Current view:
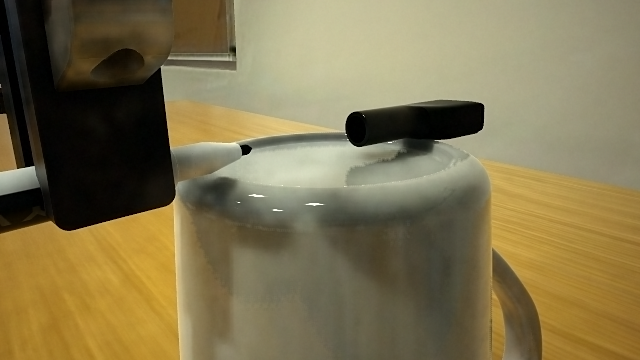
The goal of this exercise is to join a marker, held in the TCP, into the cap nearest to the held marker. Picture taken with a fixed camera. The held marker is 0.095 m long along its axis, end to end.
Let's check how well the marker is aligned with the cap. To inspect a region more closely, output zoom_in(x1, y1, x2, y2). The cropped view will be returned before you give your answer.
zoom_in(160, 20, 460, 320)
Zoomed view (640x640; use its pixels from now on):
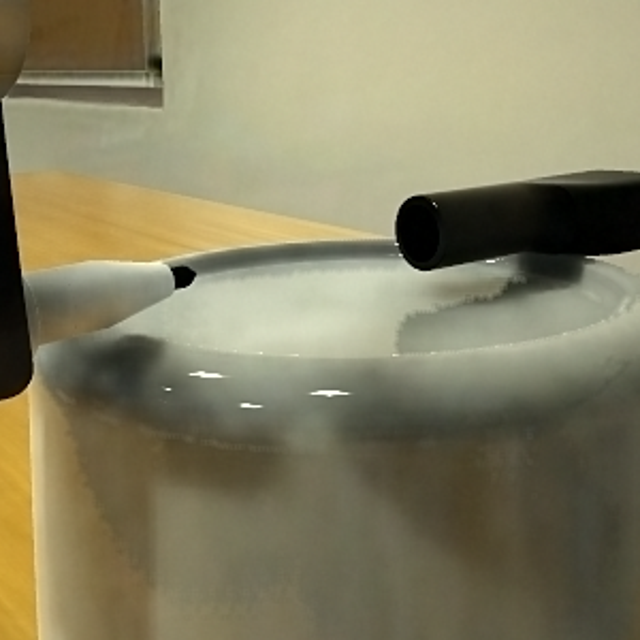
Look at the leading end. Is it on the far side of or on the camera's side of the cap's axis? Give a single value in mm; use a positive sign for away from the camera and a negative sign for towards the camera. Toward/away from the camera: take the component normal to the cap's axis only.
-2
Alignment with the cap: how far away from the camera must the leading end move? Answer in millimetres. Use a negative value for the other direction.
2
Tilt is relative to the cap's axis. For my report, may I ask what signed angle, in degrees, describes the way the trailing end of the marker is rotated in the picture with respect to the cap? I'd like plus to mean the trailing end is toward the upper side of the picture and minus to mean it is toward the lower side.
-2°
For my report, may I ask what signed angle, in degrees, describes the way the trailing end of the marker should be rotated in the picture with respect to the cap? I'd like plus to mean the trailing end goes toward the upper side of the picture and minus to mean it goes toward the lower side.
+2°
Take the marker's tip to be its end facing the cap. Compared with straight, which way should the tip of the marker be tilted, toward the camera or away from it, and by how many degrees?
Toward the camera, 3°
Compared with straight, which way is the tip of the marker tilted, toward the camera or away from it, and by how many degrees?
Away from the camera, 3°
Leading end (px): (197, 273)
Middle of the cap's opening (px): (419, 233)
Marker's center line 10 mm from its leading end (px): (116, 290)
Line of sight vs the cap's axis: 48 deg
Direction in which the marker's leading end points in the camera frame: [0.74, -0.22, 0.64]
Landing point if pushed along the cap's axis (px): (428, 234)
